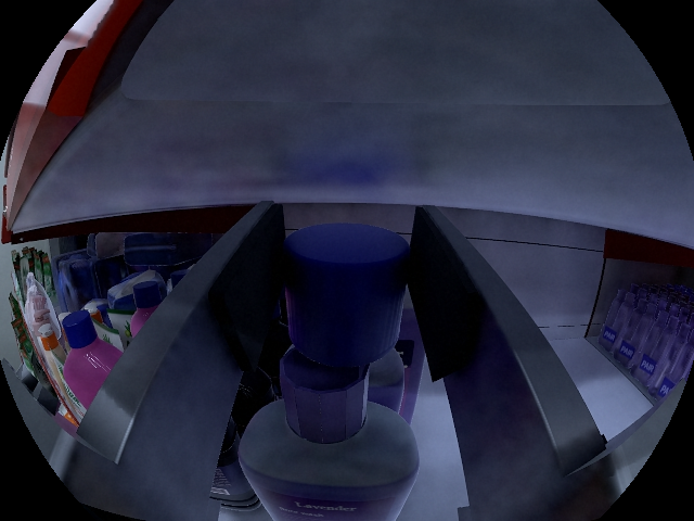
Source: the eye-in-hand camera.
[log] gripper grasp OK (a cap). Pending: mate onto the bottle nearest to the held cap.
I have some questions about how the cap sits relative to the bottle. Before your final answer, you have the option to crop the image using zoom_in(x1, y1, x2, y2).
zoom_in(200, 200, 460, 460)
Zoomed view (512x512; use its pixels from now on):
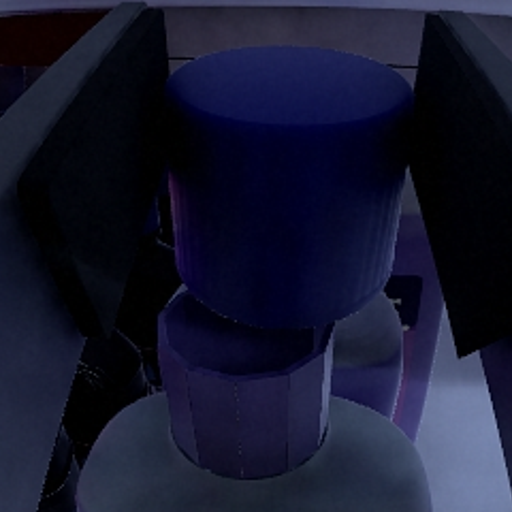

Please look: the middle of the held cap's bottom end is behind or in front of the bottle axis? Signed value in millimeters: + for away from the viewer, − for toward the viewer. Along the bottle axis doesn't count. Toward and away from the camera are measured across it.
3.9

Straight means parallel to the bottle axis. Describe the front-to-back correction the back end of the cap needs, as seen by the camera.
Leaning away from the camera

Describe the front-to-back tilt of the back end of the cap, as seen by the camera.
Leaning toward the camera

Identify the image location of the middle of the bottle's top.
(243, 322)

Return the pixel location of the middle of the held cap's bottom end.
(284, 250)

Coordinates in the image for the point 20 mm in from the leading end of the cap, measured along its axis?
(287, 152)

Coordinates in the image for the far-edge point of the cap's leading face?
(280, 192)

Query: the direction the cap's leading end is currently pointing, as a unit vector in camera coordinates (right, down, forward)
[-0.03, 0.92, 0.40]

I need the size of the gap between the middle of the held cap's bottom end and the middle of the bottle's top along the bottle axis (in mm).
13.4

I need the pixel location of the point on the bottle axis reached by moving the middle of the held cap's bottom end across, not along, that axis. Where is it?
(241, 260)

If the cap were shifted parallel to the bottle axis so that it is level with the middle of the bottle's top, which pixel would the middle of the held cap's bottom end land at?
(283, 310)
